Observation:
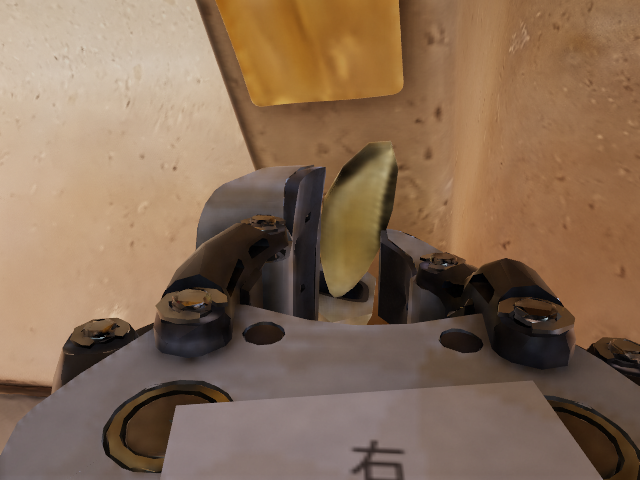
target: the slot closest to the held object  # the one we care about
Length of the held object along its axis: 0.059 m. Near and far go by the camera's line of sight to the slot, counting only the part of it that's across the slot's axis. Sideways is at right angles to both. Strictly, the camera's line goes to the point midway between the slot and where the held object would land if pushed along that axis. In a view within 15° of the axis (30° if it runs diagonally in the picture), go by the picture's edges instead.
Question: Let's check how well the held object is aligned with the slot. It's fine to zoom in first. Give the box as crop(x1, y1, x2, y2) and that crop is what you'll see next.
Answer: crop(240, 160, 430, 350)
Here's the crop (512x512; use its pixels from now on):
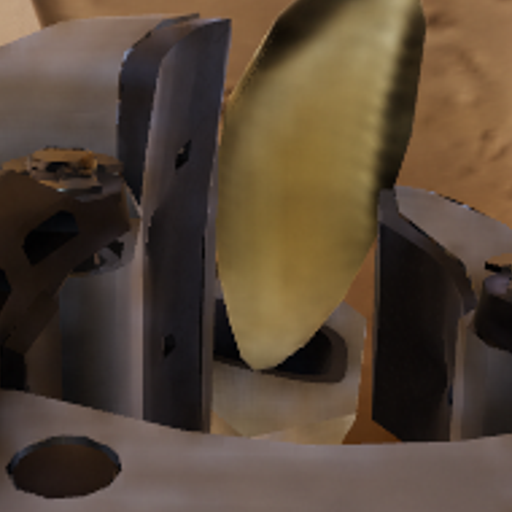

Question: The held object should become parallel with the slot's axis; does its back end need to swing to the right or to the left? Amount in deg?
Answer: 5° right
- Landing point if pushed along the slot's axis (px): (254, 373)
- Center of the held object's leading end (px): (257, 366)
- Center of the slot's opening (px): (263, 339)

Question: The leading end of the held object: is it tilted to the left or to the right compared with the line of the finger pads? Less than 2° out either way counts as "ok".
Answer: Left

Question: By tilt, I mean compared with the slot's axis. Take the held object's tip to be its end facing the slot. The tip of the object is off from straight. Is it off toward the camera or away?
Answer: toward

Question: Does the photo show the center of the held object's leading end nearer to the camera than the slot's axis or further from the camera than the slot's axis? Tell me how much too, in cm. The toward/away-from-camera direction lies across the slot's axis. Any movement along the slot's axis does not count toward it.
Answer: 0.52 cm nearer

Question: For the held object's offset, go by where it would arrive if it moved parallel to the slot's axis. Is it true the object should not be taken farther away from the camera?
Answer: No
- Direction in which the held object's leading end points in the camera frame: [-0.16, 0.71, 0.69]
